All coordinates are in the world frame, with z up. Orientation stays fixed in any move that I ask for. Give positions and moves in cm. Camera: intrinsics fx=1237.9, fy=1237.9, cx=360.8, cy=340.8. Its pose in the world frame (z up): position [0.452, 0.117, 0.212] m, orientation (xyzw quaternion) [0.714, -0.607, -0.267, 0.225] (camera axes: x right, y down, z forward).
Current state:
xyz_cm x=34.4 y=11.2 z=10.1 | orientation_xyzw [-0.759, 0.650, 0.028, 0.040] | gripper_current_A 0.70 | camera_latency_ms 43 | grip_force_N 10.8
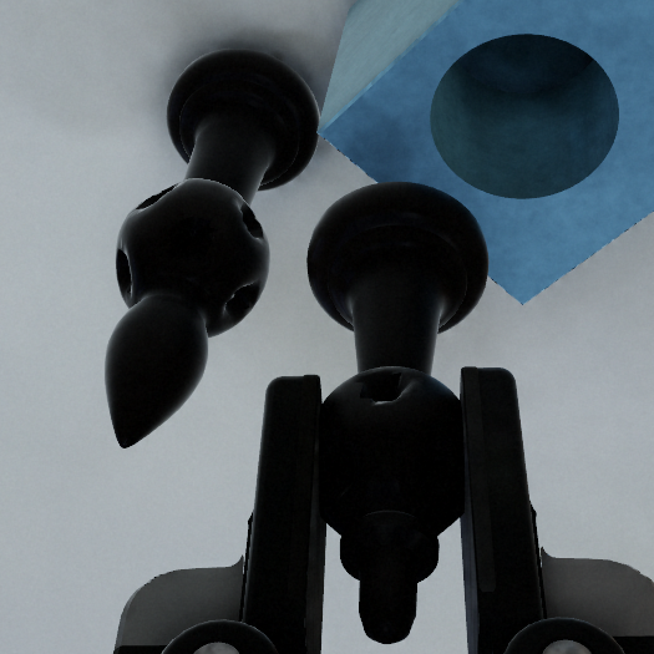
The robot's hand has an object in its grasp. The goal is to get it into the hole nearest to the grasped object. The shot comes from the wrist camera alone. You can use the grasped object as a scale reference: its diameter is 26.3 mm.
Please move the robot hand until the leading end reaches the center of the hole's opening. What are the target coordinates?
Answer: x=35.8 y=9.6 z=8.1

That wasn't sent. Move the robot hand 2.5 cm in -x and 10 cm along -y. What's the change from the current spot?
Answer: x=-2.5 y=-10.0 z=0.0
